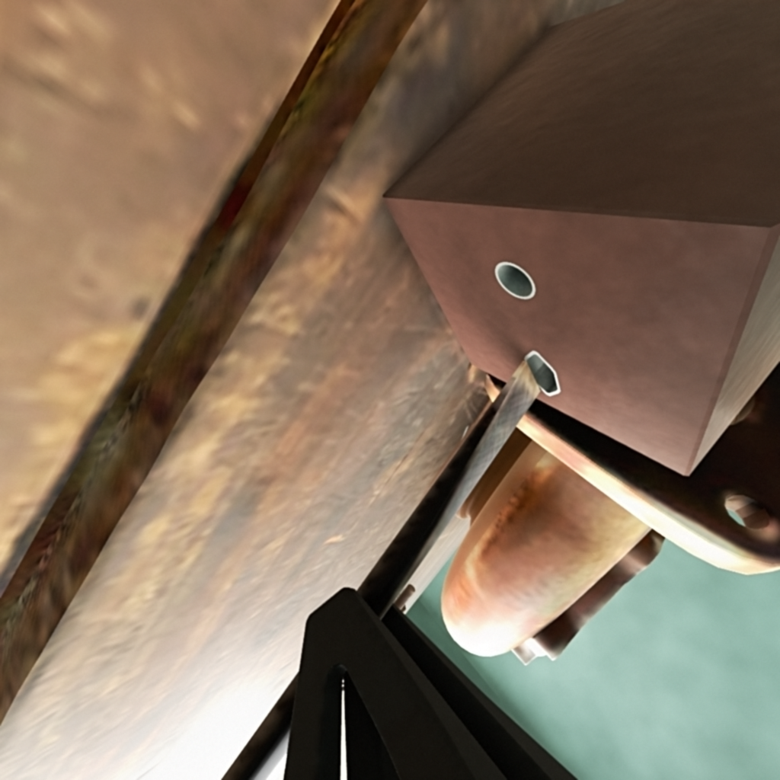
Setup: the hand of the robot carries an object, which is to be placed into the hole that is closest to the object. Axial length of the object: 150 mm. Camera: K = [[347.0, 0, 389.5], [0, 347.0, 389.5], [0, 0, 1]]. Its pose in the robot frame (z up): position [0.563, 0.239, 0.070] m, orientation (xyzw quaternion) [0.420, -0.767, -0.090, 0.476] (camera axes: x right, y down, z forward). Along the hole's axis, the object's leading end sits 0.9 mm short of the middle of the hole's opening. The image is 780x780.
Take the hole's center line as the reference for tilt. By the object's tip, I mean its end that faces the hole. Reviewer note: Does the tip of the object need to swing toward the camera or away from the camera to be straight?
The tip needs to swing 2° away from the camera.
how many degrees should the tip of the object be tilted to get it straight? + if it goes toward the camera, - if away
-2°
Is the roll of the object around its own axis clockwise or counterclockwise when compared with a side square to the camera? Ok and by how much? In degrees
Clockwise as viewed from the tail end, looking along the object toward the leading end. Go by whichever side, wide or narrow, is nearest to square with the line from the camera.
Counterclockwise, 28°
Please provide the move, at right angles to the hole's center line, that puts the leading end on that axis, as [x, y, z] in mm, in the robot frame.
[2.2, 0.5, 2.4]
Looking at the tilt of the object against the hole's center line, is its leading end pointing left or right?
Left
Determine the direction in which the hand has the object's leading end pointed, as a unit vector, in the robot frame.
[0.26, -0.96, -0.08]
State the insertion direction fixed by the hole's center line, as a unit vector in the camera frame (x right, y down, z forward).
[0.68, -0.73, 0.09]
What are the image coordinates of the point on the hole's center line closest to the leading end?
[540, 377]
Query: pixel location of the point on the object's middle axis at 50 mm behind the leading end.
[426, 524]
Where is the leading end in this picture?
[532, 376]
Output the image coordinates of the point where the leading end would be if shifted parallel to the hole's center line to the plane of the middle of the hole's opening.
[534, 374]
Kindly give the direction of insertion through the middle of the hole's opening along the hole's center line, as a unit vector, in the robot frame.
[0.20, -0.98, 0.00]
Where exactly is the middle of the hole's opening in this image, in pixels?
[542, 375]
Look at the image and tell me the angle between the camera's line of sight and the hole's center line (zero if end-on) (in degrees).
67°
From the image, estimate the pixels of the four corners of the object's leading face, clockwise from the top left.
[522, 359], [526, 361], [541, 391], [536, 389]
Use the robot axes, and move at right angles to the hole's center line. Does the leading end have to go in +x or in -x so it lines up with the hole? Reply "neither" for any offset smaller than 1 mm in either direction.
+x
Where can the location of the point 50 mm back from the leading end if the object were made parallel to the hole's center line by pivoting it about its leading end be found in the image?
[413, 512]
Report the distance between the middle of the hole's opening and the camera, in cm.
10.3 cm
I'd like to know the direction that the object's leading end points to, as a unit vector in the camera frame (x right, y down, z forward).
[0.60, -0.79, 0.09]
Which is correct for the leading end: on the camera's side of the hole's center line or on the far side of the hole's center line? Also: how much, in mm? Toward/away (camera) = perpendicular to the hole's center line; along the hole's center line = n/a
Far side, 2.9 mm
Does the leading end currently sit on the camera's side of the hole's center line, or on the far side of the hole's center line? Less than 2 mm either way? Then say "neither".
Far side
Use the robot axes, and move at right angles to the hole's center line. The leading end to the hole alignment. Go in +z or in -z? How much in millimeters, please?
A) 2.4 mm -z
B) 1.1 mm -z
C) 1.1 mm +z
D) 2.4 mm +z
D
